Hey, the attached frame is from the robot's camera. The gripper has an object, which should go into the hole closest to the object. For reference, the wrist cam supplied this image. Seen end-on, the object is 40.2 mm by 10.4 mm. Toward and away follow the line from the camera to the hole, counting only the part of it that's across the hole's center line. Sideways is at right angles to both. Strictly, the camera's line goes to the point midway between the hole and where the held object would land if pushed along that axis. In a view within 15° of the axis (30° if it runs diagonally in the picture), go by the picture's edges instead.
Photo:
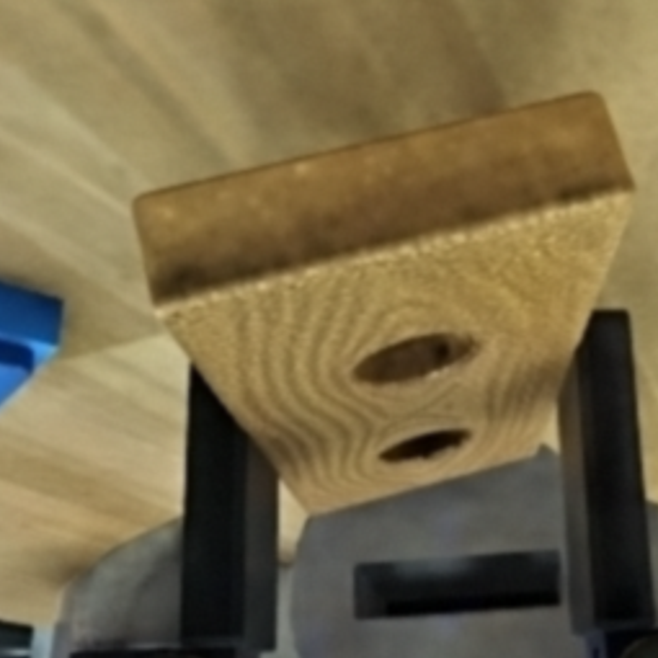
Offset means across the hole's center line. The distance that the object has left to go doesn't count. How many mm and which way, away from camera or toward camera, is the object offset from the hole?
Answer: 16 mm away from the camera.
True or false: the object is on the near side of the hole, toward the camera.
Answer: False
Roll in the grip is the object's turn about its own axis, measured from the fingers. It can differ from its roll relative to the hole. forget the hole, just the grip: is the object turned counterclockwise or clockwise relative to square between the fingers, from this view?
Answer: counterclockwise
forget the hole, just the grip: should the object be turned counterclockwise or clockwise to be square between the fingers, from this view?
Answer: clockwise
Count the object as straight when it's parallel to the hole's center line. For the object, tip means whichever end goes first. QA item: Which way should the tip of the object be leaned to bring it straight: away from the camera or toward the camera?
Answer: The tip should be leaned 7° toward the camera.
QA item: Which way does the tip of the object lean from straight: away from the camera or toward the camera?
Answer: The tip leans 7° away from the camera.
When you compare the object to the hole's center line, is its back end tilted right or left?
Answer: right
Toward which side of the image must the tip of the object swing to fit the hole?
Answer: Right
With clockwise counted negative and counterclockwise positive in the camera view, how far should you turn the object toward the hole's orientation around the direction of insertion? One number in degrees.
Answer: -13°
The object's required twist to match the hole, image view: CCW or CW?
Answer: CW
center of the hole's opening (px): [458, 584]
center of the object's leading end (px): [416, 458]
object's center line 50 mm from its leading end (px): [405, 358]
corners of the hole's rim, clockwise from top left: [353, 564], [561, 548], [566, 605], [354, 620]
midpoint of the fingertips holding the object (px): [416, 332]
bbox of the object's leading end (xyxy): [293, 400, 537, 518]
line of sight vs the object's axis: 14°
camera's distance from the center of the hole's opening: 18.7 cm
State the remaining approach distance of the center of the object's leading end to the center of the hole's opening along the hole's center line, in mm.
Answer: Hard to tell from nearly end-on: roughly 16 to 35 mm. A side view would settle it.
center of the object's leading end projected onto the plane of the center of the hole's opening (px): [436, 508]
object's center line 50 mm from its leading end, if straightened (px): [363, 321]
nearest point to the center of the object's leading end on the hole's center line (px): [442, 546]
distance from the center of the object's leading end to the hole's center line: 16 mm
